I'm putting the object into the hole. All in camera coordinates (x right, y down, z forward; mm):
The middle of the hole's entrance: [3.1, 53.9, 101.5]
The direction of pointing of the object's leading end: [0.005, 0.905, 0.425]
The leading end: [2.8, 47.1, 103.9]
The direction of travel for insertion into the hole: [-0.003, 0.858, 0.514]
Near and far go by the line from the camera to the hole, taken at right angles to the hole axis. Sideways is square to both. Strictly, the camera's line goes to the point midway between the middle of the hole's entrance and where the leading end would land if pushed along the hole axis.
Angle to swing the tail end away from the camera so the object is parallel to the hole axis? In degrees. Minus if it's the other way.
-5.7
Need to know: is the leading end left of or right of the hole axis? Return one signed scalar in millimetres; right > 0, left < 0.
-1
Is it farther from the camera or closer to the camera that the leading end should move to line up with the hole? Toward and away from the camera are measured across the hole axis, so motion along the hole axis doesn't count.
closer
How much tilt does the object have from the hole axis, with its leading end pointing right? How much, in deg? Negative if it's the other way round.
0.8
